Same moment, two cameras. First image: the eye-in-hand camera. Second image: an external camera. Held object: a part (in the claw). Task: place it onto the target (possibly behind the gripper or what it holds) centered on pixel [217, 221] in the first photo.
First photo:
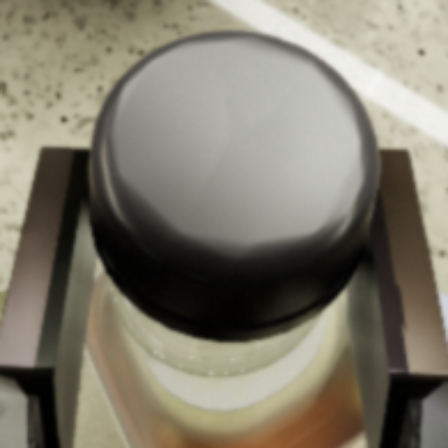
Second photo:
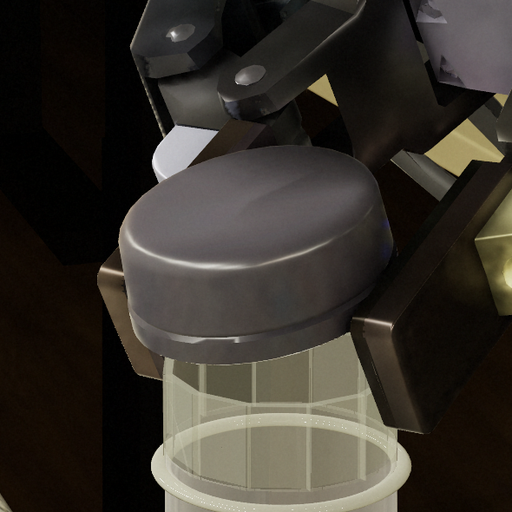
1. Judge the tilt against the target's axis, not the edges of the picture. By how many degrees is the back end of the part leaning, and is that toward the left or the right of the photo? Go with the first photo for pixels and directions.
7°, toward the right.
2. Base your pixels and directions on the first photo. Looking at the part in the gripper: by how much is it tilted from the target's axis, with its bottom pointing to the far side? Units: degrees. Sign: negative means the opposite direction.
-11
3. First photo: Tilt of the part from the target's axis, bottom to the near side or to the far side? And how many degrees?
11° to the near side
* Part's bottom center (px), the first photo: (229, 200)
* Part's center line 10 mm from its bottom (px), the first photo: (233, 161)
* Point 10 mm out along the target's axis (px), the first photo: (214, 200)
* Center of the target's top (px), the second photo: (279, 364)
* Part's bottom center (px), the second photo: (267, 297)
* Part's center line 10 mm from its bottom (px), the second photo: (254, 236)
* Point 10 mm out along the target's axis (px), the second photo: (279, 299)
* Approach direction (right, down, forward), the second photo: [0.01, 0.94, 0.33]
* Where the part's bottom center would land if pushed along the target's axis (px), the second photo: (267, 361)
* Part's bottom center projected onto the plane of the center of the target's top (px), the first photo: (231, 221)
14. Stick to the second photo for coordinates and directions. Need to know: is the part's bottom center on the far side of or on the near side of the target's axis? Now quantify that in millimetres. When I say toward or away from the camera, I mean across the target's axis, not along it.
1 mm to the far side
